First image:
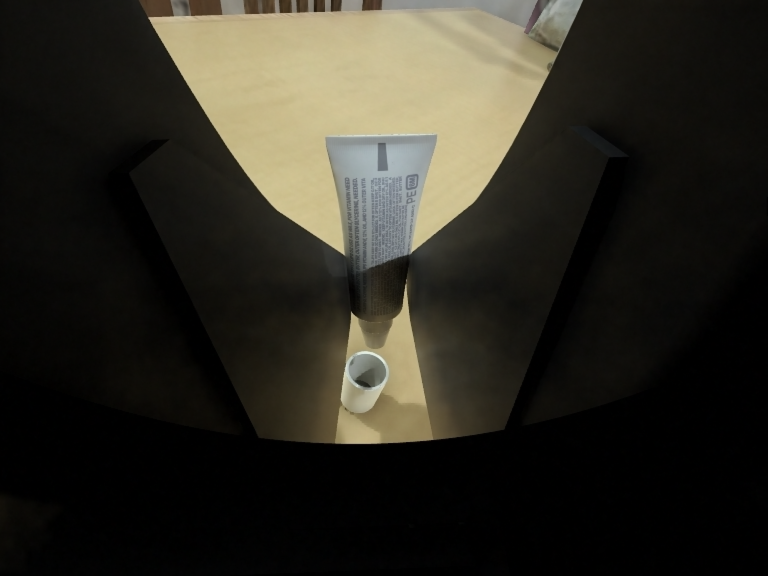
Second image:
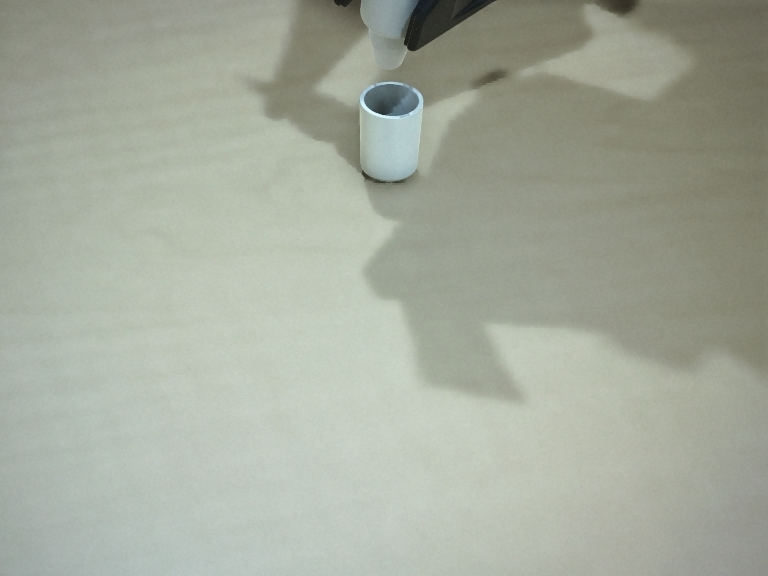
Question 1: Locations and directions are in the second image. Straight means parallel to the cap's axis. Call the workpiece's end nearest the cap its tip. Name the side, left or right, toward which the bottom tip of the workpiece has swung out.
left
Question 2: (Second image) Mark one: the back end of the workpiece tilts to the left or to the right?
right
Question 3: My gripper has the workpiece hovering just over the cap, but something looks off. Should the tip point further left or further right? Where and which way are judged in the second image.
Further right.
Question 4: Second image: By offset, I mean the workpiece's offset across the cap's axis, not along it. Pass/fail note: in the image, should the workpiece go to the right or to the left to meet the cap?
To the right
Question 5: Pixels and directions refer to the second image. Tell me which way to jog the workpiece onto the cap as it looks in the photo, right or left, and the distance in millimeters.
Right, 1.2 millimeters
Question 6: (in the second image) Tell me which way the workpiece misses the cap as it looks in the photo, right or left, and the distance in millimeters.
Left, 1.2 millimeters
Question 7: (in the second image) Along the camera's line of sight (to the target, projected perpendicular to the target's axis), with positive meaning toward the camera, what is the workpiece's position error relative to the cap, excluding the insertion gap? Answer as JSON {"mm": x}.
{"mm": 2.3}
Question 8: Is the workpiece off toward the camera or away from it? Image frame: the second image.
toward
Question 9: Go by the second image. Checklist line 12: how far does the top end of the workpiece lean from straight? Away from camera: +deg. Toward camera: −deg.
-13°
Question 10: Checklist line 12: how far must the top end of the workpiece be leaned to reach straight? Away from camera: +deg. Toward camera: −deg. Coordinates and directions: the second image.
13°
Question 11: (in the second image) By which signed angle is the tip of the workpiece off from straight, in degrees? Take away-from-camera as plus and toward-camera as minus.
+13°
